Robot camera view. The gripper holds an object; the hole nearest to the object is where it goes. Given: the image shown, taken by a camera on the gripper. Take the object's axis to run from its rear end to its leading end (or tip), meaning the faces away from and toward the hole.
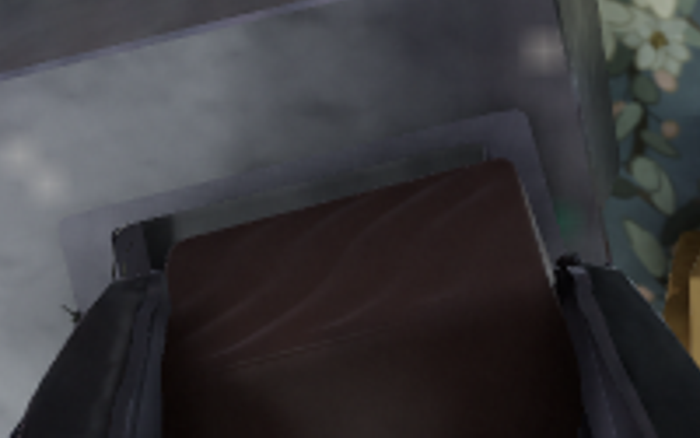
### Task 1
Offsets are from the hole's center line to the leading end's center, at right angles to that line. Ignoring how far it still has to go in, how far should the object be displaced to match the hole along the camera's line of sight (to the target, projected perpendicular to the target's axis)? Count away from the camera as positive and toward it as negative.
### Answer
+3.0 mm
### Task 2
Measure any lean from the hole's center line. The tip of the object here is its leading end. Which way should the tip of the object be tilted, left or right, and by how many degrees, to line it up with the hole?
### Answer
Left, 3.2 degrees
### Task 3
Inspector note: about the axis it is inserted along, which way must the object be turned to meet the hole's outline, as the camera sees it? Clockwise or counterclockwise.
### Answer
clockwise
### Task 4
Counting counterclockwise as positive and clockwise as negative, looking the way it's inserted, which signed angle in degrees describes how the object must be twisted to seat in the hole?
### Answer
-2.6°
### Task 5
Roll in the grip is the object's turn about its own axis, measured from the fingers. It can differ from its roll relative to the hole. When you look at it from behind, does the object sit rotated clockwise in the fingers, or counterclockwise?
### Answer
counterclockwise
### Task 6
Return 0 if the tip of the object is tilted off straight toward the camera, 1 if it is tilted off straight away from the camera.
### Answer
1
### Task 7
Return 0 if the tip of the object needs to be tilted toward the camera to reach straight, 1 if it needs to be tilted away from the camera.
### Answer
0
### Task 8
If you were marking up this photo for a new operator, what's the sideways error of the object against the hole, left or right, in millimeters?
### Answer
Right, 4.0 mm
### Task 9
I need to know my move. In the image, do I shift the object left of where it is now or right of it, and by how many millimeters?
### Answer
Left of it, 4.0 mm
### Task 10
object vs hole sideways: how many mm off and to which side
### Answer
4.0 mm, right
